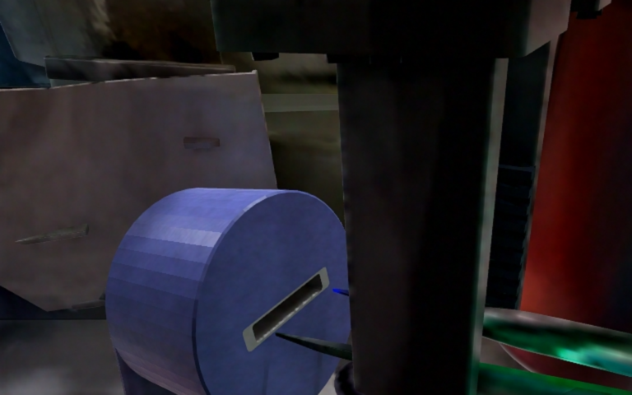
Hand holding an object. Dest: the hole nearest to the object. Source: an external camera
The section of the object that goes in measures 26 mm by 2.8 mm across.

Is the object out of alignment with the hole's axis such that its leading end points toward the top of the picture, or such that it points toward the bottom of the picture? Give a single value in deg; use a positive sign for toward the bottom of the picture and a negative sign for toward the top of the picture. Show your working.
Leading end at (303, 310)
50 mm back along its center line: (479, 349)
If it were straight, that would be at (477, 350)
The difference has a component of 1.7 px toward the top of the picture
At about 4.76 px/mm, that's 1.7 / 4.76 = 0.4 mm
Its tail end leans asin(0.4 / 50) = 0° that way
Answer: 0
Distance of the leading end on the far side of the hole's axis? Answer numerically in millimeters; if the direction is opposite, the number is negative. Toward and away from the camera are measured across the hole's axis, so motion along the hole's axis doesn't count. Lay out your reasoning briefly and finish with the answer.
Leading end at (303, 310), hole at (290, 305)
Gap along the axis ≈ 1.3 mm
Pushed straight in, it lands at (300, 309)
Its miss has a component of 10.9 px to the far side
Scale that way ≈ 2.34 px/mm
Offset = 10.9 / 2.34 = 4.7 mm
Answer: 4.7
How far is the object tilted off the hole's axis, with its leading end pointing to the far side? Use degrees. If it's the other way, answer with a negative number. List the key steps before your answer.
If it were straight, the object would be seen about 50° from end-on
It's seen about 52° from end-on
Its tail end leans 52 - 50 = 2° to the far side, so its leading end points to the near side
Answer: -2
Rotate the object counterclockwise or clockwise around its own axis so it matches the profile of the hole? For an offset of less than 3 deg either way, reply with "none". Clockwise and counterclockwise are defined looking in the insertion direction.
none
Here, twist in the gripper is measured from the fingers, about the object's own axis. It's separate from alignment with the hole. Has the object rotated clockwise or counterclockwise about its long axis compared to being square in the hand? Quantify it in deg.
Clockwise, 1 deg
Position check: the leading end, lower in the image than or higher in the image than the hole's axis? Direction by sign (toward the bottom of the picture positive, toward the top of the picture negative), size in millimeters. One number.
0.3
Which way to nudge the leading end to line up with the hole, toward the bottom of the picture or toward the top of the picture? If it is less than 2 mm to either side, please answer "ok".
ok
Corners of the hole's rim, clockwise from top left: (251, 326), (319, 272), (323, 288), (256, 343)
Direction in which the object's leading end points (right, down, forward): [-0.78, -0.03, 0.63]
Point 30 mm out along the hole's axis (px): (383, 327)
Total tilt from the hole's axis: 1 deg
